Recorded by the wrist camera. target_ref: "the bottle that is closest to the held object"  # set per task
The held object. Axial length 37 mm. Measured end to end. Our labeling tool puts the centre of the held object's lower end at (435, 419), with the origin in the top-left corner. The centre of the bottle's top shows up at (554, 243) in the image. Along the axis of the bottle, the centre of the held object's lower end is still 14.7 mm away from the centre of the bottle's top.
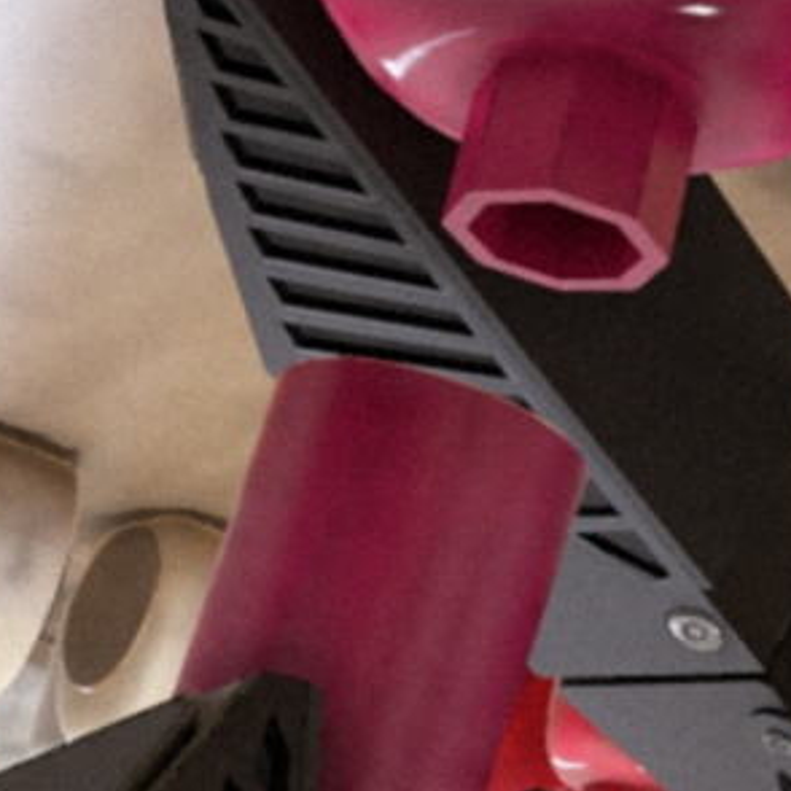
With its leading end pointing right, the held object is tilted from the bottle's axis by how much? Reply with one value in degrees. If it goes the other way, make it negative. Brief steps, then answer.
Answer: Leading end at (435, 419)
10 mm back along its center line: (380, 588)
If it were straight, that would be at (393, 588)
The difference has a component of 13.3 px left
At about 18.38 px/mm, that's 13.3 / 18.38 = 0.7 mm
Its rear end leans asin(0.7 / 10) = 4° that way, so its leading end points right
=> +4

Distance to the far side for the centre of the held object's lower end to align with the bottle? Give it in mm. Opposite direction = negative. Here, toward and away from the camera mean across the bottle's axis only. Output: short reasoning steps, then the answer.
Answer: Leading end at (435, 419), bottle at (554, 243)
Gap along the axis ≈ 14.7 mm
Pushed straight on, it lands at (495, 180)
Its miss has a component of 46.8 px to the near side
Scale that way ≈ 7.46 px/mm
Offset = 46.8 / 7.46 = 6.3 mm
=> +6.3

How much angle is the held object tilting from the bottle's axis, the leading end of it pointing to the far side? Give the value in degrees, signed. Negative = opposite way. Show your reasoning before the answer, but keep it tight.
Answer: Leading end at (435, 419)
10 mm back along its center line: (380, 588)
If it were straight, that would be at (393, 588)
The difference has a component of 3.6 px to the far side
At about 5.08 px/mm, that's 3.6 / 5.08 = 0.7 mm
Its rear end leans asin(0.7 / 10) = 4° that way, so its leading end points to the near side
=> -4

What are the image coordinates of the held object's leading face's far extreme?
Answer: (428, 461)

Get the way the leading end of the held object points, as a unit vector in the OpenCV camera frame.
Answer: [0.31, -0.94, 0.16]
